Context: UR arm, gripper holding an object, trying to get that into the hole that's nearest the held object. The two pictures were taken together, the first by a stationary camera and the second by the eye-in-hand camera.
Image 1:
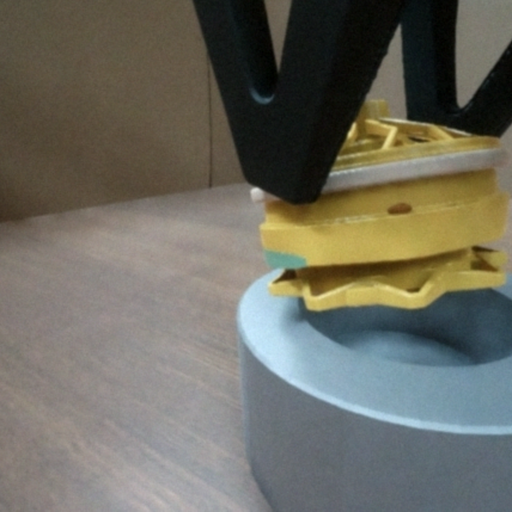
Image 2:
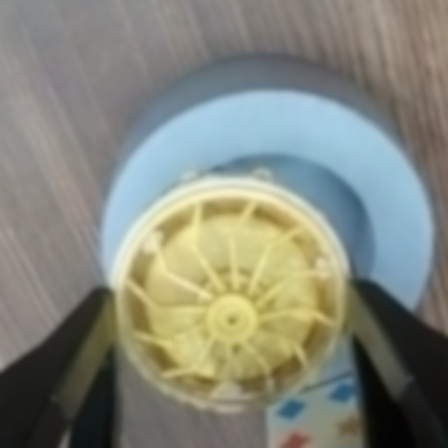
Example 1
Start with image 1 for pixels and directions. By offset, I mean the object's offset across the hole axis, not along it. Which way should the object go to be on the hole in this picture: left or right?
right
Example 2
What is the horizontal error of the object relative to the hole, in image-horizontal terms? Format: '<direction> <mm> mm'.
left 6 mm
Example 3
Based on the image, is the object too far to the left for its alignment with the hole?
Yes
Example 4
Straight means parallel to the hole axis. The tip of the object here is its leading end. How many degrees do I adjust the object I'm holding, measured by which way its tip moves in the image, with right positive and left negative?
-10°
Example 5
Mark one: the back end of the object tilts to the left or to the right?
left
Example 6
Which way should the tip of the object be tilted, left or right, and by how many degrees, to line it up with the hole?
Left, 10 degrees
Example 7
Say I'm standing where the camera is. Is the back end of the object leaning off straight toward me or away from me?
Away
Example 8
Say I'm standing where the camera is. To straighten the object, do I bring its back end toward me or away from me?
Toward
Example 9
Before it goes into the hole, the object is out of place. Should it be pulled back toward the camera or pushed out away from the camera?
Pushed out
